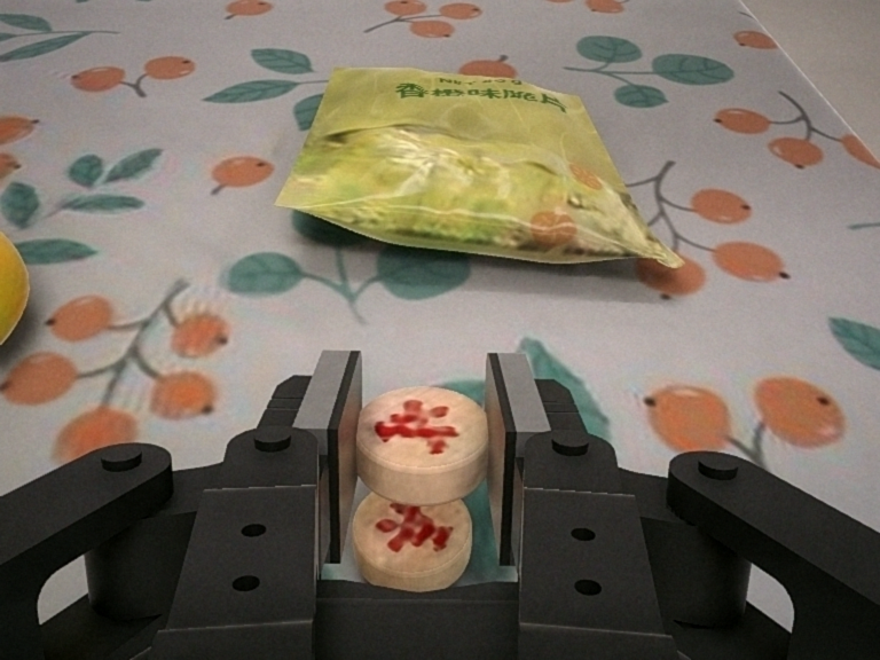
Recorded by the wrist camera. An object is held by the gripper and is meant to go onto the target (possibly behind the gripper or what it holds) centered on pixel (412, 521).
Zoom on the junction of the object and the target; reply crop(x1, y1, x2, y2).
crop(230, 290, 570, 630)
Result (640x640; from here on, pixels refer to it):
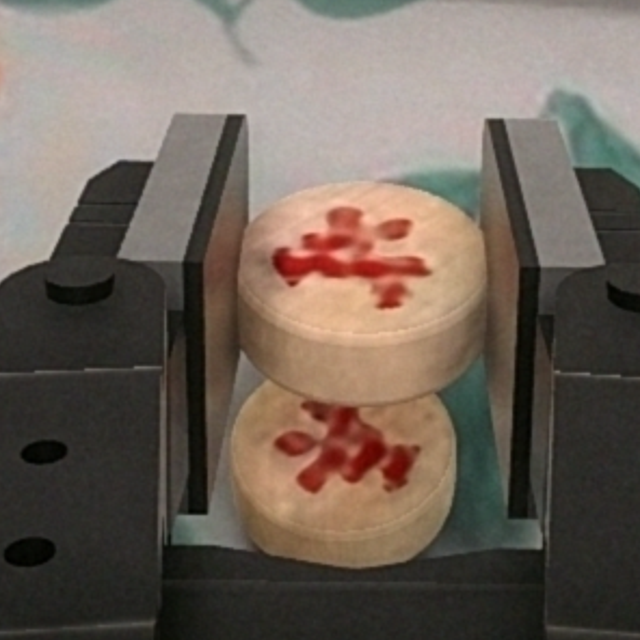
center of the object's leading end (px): [362, 327]
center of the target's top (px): [343, 436]
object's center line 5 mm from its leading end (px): [363, 287]
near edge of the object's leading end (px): [363, 414]
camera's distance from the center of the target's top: 18.4 cm
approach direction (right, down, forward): [-0.01, 0.77, 0.64]
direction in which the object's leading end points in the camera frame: [-0.02, 0.86, 0.51]
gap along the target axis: 24 mm
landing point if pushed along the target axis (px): [362, 478]
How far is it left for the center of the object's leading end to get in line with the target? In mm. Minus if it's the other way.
2
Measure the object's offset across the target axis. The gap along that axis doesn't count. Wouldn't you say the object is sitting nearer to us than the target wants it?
Yes
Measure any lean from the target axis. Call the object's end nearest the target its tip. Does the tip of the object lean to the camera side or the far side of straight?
It leans to the camera side, by 9.0°.
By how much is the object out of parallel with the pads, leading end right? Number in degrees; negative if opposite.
0.2
